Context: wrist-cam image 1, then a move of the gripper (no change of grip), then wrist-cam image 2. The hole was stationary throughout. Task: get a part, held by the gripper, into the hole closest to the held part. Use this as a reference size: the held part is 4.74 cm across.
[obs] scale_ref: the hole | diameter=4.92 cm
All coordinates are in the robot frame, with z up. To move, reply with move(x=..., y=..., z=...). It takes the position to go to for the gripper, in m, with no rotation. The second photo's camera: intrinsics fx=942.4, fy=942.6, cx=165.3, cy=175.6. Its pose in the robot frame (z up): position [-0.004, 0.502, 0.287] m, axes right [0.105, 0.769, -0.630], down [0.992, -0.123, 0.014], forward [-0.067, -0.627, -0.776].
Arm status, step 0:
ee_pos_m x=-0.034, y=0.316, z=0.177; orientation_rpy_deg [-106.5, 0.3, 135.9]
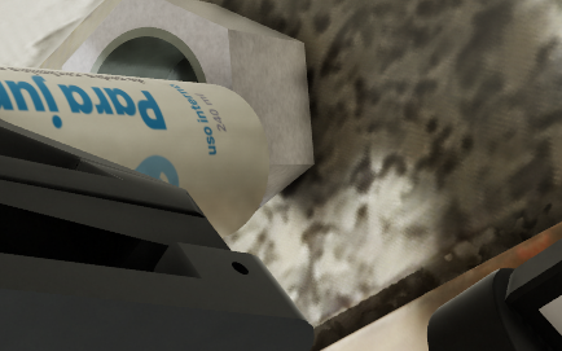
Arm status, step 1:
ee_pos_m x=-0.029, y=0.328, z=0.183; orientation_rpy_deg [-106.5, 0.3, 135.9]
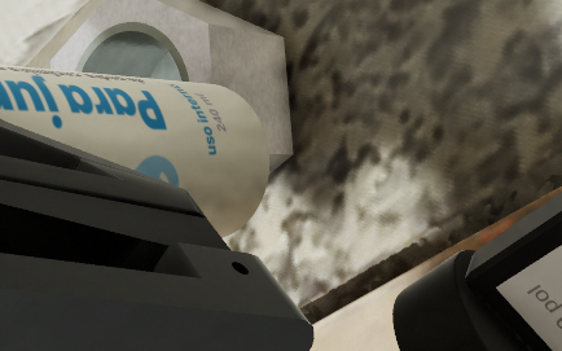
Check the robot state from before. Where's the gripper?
x=-0.029, y=0.328, z=0.183
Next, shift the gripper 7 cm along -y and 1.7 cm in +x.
move(x=-0.012, y=0.258, z=0.183)
